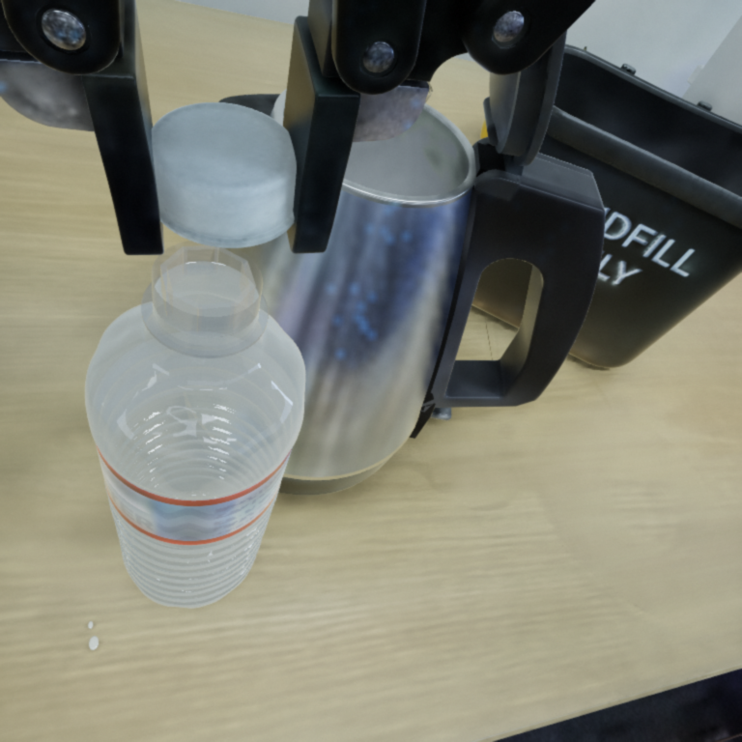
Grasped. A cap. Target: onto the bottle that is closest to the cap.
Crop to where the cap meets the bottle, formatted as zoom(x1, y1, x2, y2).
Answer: zoom(10, 100, 360, 450)
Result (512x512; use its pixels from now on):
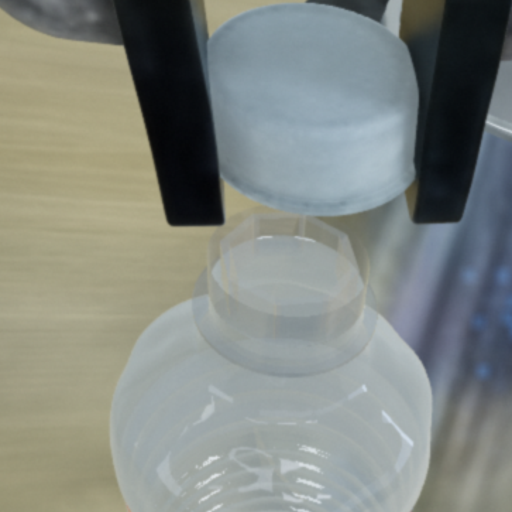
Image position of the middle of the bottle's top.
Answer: (290, 256)
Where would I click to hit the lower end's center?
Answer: (316, 140)
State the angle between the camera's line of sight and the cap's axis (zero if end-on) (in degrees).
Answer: 50.5
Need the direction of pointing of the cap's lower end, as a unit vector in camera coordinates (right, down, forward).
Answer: [-0.20, 0.55, 0.81]
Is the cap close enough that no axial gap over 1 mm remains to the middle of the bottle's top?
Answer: No
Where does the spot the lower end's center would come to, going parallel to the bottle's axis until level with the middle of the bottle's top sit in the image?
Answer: (306, 271)
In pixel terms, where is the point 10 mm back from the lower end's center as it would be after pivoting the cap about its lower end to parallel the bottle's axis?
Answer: (322, 74)
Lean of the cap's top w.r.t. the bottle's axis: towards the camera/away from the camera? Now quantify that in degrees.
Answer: 2.6° towards
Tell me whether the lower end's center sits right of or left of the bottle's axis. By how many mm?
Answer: 2.5 mm right
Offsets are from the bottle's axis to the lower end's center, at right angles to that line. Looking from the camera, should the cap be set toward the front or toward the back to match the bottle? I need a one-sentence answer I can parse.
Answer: It should be set toward the back.
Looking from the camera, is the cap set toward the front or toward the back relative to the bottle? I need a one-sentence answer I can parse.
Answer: It is set toward the front.
